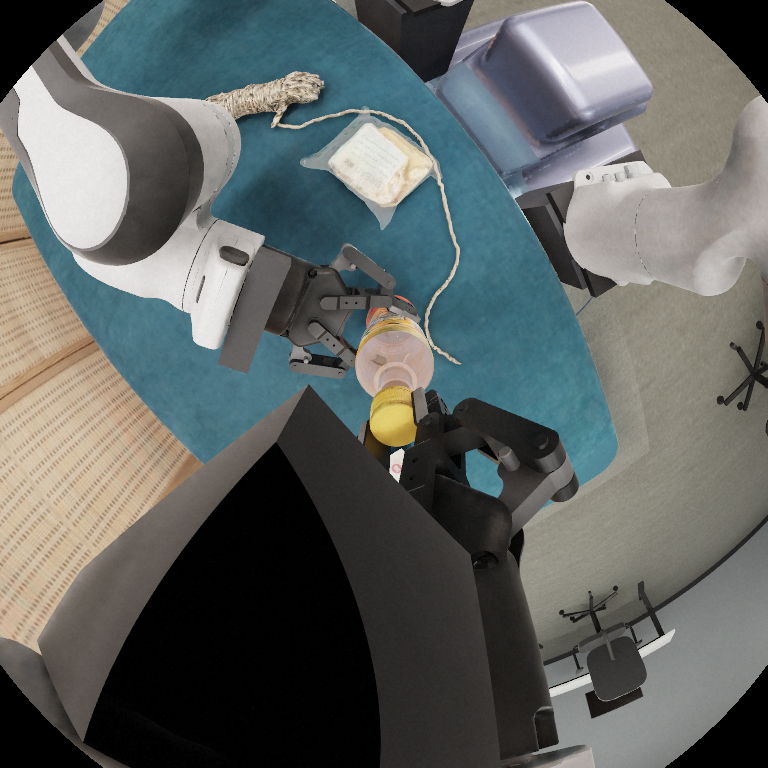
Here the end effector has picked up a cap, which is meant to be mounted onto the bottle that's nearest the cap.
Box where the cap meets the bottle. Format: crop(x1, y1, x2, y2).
crop(360, 340, 470, 450)
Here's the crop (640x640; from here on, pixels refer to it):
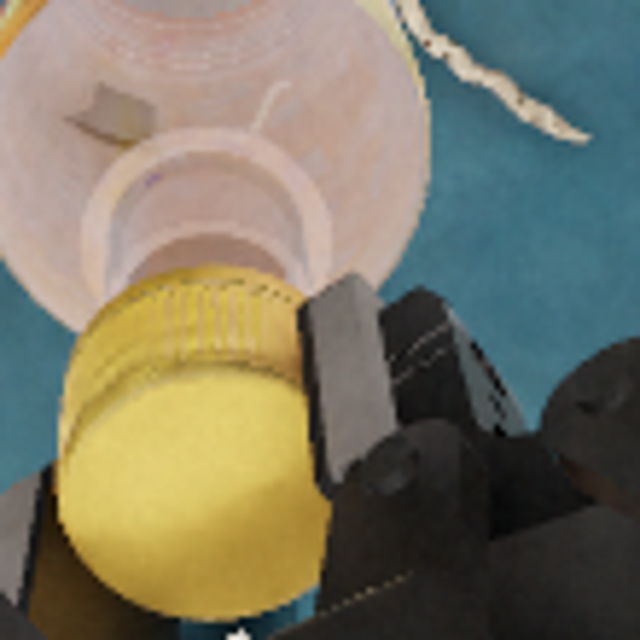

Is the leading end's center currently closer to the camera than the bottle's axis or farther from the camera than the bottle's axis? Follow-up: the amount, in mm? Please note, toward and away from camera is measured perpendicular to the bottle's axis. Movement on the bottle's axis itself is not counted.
Closer, 5.7 mm

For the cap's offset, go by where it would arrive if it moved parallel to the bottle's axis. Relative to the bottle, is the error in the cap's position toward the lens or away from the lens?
Toward the lens

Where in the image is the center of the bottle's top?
(209, 317)

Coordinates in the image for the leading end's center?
(211, 397)

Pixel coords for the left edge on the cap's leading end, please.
(64, 400)

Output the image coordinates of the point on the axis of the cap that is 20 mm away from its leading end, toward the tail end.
(211, 498)

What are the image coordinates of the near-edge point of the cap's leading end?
(207, 264)

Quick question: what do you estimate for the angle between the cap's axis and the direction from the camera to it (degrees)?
29°

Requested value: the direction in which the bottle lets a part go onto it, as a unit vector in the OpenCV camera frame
[0.02, -0.43, 0.90]

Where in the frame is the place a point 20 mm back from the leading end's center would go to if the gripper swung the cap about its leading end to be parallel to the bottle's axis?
(213, 502)

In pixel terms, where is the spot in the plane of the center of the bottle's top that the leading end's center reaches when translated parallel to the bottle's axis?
(207, 274)
